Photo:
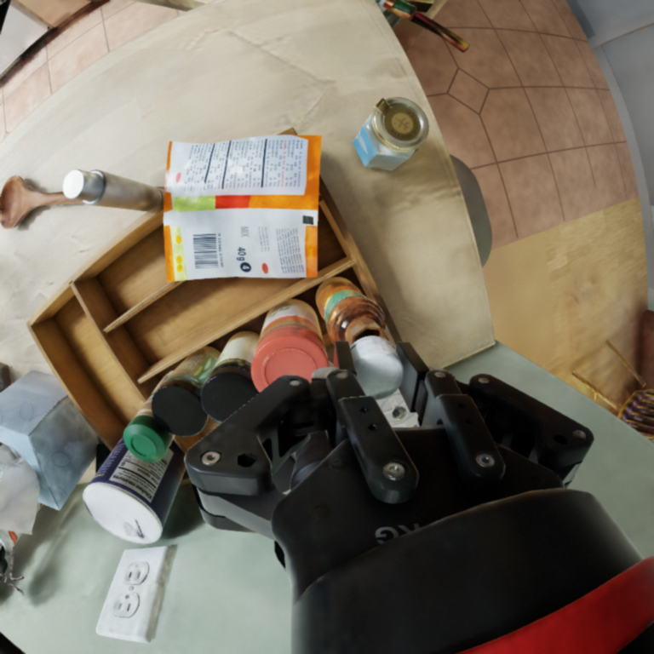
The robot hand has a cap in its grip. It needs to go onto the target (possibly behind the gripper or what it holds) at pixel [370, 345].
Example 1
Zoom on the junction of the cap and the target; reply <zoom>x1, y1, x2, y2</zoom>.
<zoom>330, 320, 430, 420</zoom>
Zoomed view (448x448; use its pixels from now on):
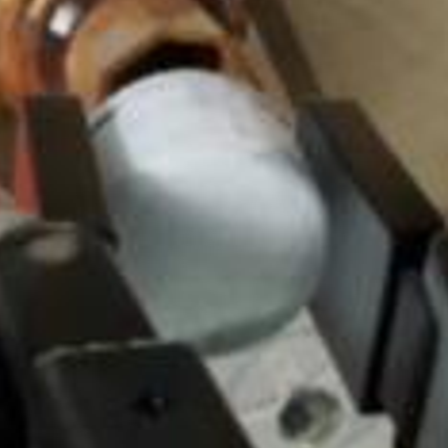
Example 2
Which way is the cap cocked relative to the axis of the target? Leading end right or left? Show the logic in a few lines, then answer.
Leading end at (181, 184)
20 mm back along its center line: (211, 254)
If it were straight, that would be at (223, 253)
The difference has a component of 11.5 px left
At about 8.84 px/mm, that's 11.5 / 8.84 = 1.3 mm
Its rear end leans asin(1.3 / 20) = 4° that way, so its leading end points right
Answer: right
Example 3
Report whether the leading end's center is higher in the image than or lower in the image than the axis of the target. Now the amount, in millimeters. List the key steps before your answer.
Leading end at (181, 184), target at (178, 112)
Gap along the axis ≈ 18.7 mm
Pushed straight on, it lands at (149, 131)
Its miss has a component of 18.8 px down in the image
Scale that way ≈ 7.03 px/mm
Offset = 18.8 / 7.03 = 2.7 mm
Answer: lower, 2.7 mm
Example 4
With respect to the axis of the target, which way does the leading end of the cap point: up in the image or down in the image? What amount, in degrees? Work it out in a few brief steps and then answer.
Leading end at (181, 184)
20 mm back along its center line: (211, 254)
If it were straight, that would be at (223, 253)
The difference has a component of 0.4 px down in the image
At about 8.29 px/mm, that's 0.4 / 8.29 = 0.0 mm
Its rear end leans asin(0.0 / 20) = 0° that way
Answer: 0°
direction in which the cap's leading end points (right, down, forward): [-0.04, -0.28, 0.96]
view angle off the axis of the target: 24°
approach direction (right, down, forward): [-0.10, -0.28, 0.95]
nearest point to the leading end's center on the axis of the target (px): (213, 162)
